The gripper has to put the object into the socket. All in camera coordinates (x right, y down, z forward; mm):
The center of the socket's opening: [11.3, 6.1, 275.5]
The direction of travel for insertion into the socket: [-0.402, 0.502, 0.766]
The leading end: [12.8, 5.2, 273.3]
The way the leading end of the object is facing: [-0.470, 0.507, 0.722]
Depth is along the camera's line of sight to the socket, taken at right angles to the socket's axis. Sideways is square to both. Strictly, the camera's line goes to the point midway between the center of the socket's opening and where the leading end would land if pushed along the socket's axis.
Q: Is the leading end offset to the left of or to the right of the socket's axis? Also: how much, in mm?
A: right, 1 mm
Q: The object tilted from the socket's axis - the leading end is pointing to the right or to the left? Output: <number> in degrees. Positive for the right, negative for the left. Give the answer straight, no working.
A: -3
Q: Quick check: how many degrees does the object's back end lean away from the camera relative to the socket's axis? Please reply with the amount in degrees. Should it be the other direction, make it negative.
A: 4
